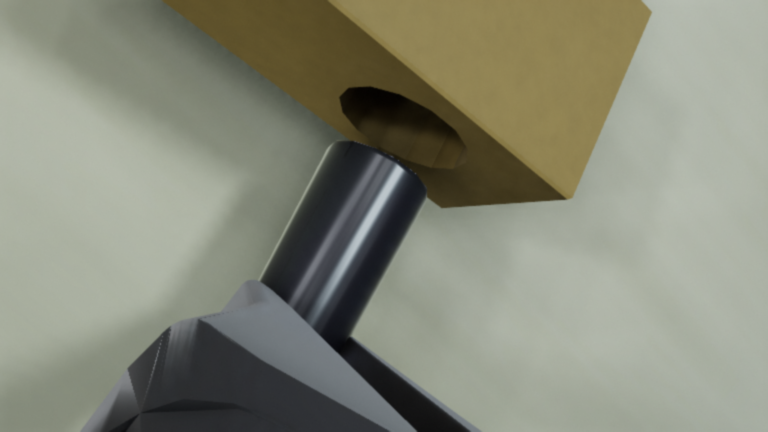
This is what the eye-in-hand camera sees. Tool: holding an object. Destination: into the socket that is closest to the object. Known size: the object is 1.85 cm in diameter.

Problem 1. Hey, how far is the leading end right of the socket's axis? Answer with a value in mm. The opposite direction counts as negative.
-0.4
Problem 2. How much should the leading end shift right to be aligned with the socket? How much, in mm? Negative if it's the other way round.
0.4
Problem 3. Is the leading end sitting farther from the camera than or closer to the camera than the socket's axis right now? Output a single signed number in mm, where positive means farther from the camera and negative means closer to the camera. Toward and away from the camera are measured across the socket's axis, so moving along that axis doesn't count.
5.8
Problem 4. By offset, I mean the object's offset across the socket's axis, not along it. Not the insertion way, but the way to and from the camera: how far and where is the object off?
5.8 mm too far from the camera
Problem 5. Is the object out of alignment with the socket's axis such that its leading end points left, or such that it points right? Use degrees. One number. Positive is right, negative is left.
1
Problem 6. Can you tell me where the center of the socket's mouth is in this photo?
(402, 129)
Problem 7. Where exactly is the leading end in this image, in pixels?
(379, 170)
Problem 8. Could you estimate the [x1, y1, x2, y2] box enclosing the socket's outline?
[339, 86, 467, 168]
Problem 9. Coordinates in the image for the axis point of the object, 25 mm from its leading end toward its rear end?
(307, 303)
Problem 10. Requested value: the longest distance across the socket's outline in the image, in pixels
140 px
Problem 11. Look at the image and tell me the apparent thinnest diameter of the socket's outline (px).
56 px
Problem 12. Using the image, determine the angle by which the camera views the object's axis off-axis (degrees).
71°
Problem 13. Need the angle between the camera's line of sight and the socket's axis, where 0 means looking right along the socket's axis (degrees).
67°
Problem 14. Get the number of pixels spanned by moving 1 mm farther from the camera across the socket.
2.5
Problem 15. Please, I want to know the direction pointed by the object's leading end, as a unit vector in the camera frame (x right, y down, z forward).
[0.45, -0.85, 0.28]
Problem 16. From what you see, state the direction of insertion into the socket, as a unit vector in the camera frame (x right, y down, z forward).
[0.43, -0.85, 0.29]
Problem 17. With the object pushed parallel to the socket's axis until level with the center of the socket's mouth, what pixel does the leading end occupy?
(394, 141)
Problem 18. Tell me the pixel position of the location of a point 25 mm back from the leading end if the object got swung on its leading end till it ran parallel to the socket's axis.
(309, 304)
